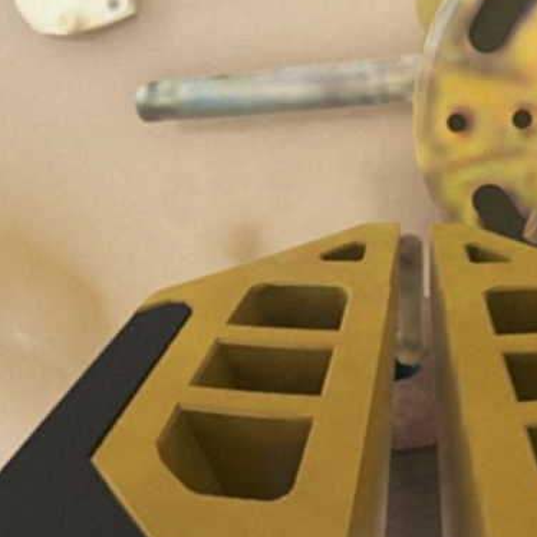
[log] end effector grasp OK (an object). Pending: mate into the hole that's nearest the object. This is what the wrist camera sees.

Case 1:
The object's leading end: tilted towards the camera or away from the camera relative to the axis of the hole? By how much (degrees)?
Away, 6 degrees
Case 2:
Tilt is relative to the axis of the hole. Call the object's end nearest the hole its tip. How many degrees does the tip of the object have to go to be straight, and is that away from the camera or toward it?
6°, toward the camera
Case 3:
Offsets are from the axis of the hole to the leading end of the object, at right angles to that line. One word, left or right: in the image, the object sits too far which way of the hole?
right
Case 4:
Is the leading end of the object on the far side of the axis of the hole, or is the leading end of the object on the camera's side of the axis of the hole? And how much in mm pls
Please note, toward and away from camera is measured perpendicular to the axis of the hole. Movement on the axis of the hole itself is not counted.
Camera's side, 1.8 mm
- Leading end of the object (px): [413, 350]
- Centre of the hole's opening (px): [395, 363]
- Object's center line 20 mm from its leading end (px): [409, 262]
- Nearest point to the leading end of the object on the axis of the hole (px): [395, 343]
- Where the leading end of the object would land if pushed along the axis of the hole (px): [413, 370]
